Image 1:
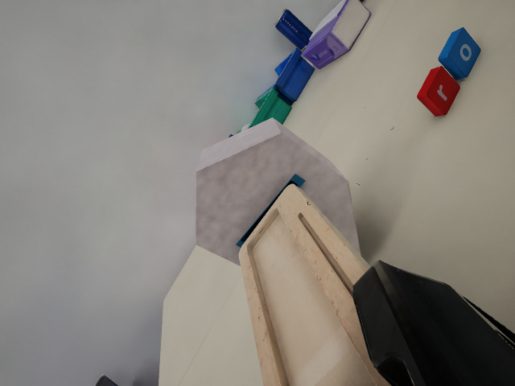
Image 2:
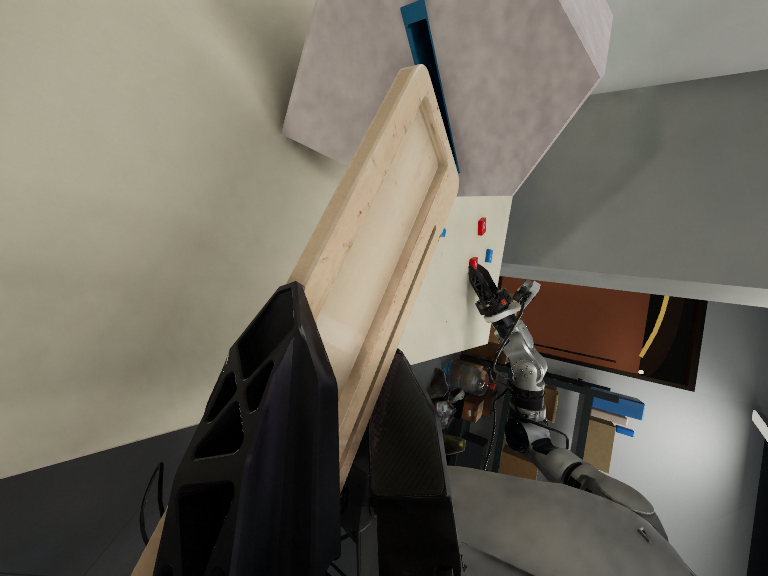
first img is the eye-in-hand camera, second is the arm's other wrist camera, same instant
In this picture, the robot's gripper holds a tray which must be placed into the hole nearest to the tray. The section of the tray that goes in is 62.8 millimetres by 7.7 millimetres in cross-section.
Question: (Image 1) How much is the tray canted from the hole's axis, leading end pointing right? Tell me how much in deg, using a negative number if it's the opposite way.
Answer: -7

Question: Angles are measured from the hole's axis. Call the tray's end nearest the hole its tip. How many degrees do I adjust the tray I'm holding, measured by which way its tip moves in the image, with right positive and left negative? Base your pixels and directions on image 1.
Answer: 7°

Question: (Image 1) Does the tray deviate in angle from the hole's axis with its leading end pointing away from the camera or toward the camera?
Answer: Away

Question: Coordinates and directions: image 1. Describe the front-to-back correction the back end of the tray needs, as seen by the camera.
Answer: Leaning away from the camera

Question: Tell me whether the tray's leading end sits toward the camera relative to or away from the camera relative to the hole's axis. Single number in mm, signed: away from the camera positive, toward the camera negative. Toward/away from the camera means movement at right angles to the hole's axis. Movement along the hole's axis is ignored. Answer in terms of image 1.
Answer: -6

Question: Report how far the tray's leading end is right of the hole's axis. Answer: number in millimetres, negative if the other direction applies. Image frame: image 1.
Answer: -2

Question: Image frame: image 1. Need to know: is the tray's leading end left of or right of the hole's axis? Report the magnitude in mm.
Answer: 2 mm left
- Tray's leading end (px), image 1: (267, 219)
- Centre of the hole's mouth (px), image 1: (268, 214)
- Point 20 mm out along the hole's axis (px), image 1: (271, 230)
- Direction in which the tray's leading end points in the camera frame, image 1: [-0.18, -0.40, 0.90]
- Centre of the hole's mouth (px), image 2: (435, 106)
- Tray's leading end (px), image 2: (438, 132)
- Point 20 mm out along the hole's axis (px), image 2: (421, 133)
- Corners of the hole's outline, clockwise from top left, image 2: (406, 25), (426, 18), (456, 164), (442, 165)
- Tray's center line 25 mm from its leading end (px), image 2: (418, 177)
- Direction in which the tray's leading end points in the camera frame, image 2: [0.38, -0.88, 0.27]
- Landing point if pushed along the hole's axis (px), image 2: (448, 111)
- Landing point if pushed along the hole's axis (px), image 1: (265, 208)

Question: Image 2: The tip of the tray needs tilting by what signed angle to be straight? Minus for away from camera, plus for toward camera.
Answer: -8°

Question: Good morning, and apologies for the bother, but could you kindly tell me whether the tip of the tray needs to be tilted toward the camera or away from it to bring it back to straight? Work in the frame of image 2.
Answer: Away

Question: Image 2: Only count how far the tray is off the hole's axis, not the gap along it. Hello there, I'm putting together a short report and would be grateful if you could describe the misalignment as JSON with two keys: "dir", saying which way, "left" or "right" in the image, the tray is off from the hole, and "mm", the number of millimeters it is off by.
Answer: {"dir": "right", "mm": 6}

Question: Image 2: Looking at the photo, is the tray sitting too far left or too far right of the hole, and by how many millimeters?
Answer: Too far right, 6 mm
